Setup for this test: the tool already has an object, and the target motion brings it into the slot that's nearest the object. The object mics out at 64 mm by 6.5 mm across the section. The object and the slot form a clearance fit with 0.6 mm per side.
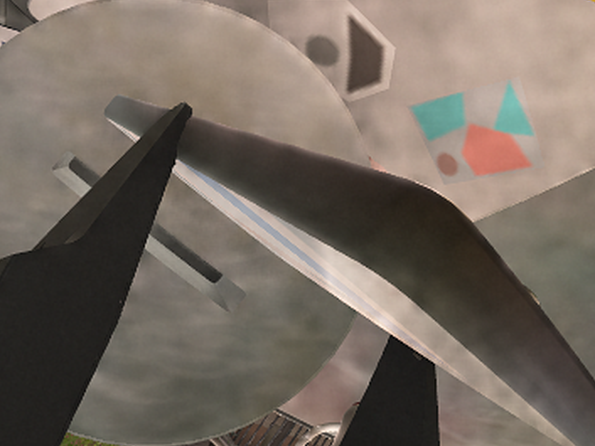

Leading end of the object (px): x=202, y=180
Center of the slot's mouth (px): x=149, y=235
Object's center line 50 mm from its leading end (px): x=296, y=237
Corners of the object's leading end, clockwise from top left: x=119, y=93, x=289, y=235, x=275, y=254, x=101, y=114
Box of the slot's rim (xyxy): [49, 149, 247, 314]
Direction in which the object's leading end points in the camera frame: [-0.34, -0.11, 0.93]
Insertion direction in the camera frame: [-0.12, 0.03, 0.99]

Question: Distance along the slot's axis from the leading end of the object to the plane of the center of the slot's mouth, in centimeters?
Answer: Can't tell exactly when looking along the axis: probably 0 to 1.5 cm. A look from the side would settle it.
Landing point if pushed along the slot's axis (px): x=198, y=178

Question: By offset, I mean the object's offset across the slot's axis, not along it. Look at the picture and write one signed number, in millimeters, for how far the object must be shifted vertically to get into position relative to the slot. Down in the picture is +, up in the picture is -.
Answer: +16 mm

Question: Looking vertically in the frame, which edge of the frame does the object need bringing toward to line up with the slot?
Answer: The bottom edge

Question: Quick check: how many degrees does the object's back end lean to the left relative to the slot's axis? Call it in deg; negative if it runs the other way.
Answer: -13

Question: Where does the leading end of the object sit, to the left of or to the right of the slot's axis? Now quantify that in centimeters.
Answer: Right, 1.3 cm

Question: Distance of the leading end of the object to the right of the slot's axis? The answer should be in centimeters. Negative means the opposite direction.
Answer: 1.3

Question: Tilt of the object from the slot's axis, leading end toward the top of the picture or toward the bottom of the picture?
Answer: Up

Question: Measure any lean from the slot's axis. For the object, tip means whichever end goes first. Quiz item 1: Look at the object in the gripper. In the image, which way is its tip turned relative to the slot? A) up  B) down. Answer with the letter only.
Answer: A
